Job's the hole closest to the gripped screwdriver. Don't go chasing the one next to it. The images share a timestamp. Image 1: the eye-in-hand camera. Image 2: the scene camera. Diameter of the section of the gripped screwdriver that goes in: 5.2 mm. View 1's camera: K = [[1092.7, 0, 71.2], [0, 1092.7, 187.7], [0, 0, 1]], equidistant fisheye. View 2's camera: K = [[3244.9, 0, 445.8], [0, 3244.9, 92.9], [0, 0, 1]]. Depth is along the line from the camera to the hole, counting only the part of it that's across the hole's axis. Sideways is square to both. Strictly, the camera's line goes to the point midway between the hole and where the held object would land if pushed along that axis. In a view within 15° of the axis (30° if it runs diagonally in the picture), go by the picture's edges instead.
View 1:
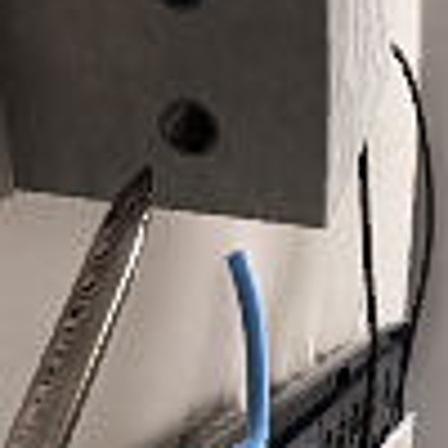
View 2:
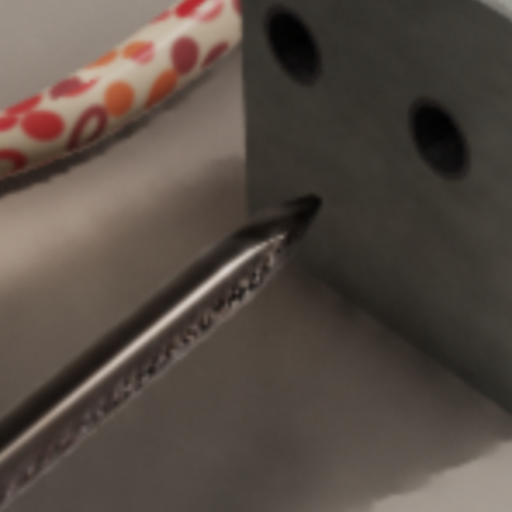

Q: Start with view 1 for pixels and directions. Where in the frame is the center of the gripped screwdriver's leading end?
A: (149, 170)

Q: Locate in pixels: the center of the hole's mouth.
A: (189, 128)

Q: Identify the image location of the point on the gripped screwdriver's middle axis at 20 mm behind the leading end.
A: (91, 311)

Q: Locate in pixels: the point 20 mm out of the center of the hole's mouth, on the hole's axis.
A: (126, 212)

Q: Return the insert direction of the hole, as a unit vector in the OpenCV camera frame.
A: [0.41, -0.47, 0.78]

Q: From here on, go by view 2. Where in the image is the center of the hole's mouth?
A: (439, 139)

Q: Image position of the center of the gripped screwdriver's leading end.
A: (315, 200)

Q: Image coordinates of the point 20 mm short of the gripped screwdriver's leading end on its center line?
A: (166, 325)

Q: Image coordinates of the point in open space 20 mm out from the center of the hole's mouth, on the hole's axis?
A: (254, 244)

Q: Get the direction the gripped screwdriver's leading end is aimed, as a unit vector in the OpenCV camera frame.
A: [0.54, -0.45, 0.71]

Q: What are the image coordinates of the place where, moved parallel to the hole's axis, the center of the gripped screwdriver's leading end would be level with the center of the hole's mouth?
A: (430, 136)

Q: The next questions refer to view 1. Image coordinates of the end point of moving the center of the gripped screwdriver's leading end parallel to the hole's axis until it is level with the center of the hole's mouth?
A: (187, 120)

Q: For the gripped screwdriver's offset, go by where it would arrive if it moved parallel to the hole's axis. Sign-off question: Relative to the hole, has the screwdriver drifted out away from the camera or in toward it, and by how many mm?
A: In toward the camera, 0.7 mm

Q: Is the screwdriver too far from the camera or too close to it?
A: Too close to the camera, by 0.7 mm.

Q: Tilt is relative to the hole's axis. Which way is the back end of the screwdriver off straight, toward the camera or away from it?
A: Away from the camera, by 9°.

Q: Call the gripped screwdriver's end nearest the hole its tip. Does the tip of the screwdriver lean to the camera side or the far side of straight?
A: It leans to the camera side, by 9°.

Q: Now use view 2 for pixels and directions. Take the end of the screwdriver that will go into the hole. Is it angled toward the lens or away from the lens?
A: Away from the lens

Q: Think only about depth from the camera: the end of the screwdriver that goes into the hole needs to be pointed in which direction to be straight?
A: Toward the camera
